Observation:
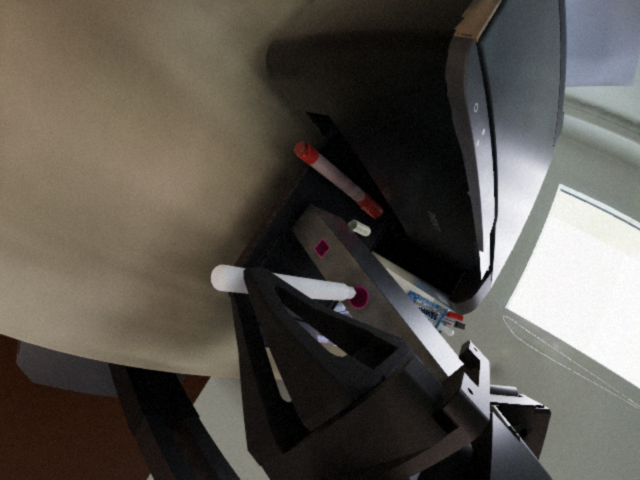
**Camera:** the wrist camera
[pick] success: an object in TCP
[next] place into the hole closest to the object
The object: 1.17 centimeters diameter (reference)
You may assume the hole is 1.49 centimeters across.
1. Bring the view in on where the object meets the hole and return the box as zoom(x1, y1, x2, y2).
zoom(280, 240, 380, 340)
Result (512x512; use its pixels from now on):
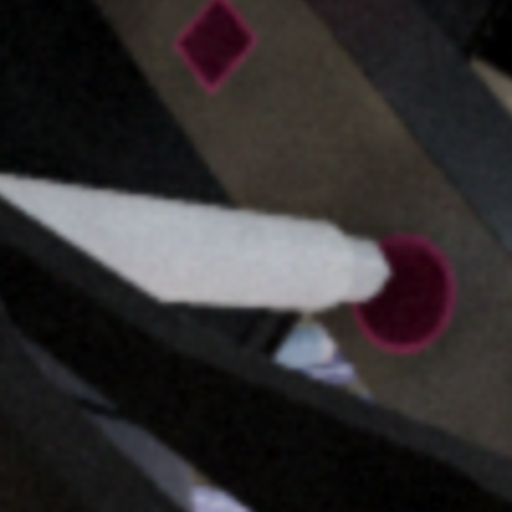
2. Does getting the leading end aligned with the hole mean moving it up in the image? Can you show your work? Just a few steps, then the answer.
Leading end at [385, 272], hole at [402, 293]
Gap along the axis ≈ 0.9 mm
Pushed straight in, it lands at [388, 272]
Its miss has a component of 19.3 px up in the image
Scale that way ≈ 7.01 px/mm
Offset = 19.3 / 7.01 = 2.8 mm
So: No
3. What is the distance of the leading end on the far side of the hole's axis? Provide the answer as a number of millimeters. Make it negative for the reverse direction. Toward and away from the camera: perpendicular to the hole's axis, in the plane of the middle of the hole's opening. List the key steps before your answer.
Leading end at [385, 272], hole at [402, 293]
Gap along the axis ≈ 0.9 mm
Pushed straight in, it lands at [388, 272]
Its miss has a component of 15.8 px farther from the camera
Scale that way ≈ 6.04 px/mm
Offset = 15.8 / 6.04 = 2.6 mm
So: 2.6
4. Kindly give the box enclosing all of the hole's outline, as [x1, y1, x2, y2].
[357, 241, 448, 345]
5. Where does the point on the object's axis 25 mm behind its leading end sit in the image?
[286, 263]
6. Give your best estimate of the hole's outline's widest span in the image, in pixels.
105
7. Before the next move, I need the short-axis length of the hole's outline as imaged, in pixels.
90
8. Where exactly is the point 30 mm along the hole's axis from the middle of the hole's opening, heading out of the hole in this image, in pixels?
[282, 283]
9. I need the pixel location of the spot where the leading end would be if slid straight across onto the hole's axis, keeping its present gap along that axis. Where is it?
[399, 293]
